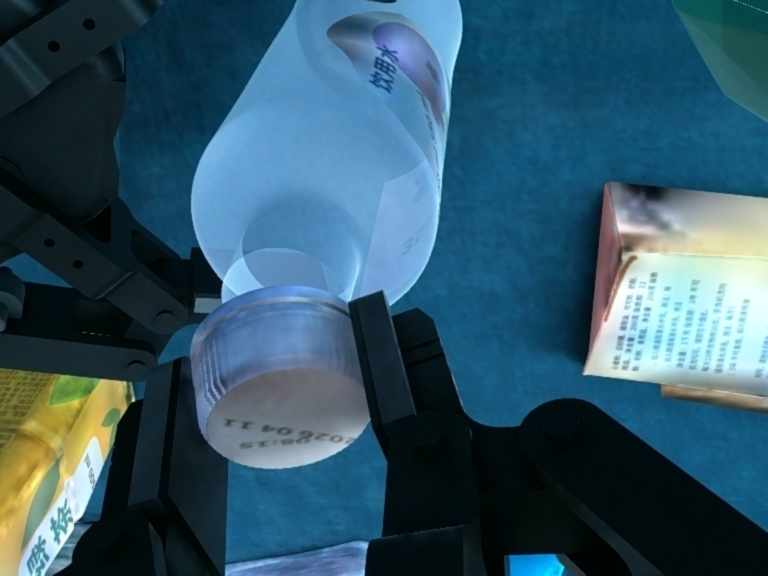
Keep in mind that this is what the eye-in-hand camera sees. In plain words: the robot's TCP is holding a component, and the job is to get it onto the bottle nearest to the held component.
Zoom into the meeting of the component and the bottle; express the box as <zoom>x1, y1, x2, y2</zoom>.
<zoom>120, 180, 390, 450</zoom>
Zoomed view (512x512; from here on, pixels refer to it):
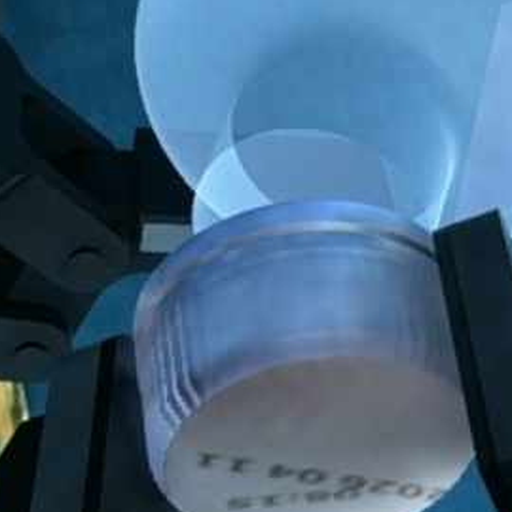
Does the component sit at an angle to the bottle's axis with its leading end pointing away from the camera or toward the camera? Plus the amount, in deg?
toward, 7 degrees
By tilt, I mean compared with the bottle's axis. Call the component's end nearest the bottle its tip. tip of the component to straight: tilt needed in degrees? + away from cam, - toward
+7°
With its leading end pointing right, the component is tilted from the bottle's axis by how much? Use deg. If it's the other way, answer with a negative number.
-21
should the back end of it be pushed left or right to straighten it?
left
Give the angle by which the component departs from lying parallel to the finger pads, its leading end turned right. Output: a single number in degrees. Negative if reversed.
0
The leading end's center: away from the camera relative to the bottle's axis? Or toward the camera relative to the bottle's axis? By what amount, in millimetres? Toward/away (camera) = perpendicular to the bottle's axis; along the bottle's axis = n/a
away, 3.7 mm
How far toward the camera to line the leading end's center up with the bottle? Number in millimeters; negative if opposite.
3.7
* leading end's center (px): [300, 314]
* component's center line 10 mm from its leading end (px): [313, 392]
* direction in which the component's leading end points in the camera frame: [-0.20, -0.71, 0.68]
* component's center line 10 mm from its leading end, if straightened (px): [279, 376]
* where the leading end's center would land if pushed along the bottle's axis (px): [317, 265]
